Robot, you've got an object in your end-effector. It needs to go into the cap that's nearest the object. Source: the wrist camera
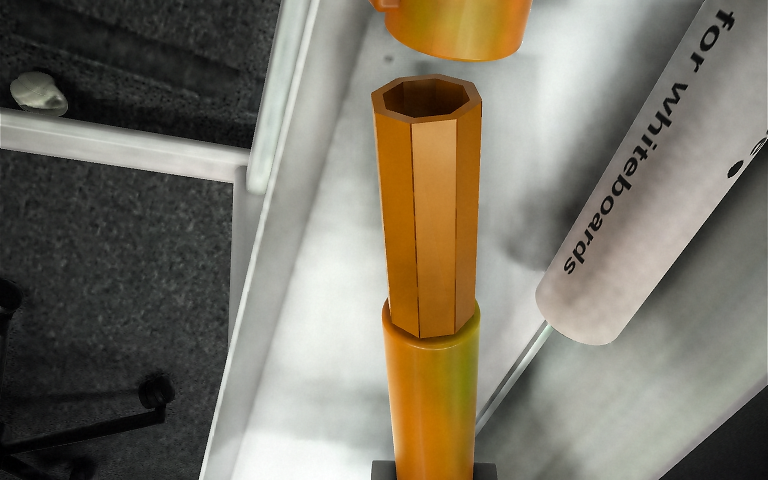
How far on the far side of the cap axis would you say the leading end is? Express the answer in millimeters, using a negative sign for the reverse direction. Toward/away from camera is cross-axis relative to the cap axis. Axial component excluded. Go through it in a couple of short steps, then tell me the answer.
Leading end at (425, 97), cap at (452, 31)
Gap along the axis ≈ 7.2 mm
Pushed straight in, it lands at (435, 40)
Its miss has a component of 11.5 px to the near side
Scale that way ≈ 3.44 px/mm
Offset = 11.5 / 3.44 = 3.3 mm
So: -3.3

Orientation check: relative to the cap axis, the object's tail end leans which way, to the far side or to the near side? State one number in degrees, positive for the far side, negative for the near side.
-1

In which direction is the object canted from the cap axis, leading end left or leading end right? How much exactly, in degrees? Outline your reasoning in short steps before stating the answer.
Leading end at (425, 97)
50 mm back along its center line: (431, 365)
If it were straight, that would be at (379, 353)
The difference has a component of 53.7 px right
At about 5.77 px/mm, that's 53.7 / 5.77 = 9.3 mm
Its tail end leans asin(9.3 / 50) = 11° that way, so its leading end points left
So: 11 deg left
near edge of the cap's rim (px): (448, 58)
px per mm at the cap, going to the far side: 3.3
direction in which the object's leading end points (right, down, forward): [-0.06, -0.78, -0.62]
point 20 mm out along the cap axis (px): (425, 171)
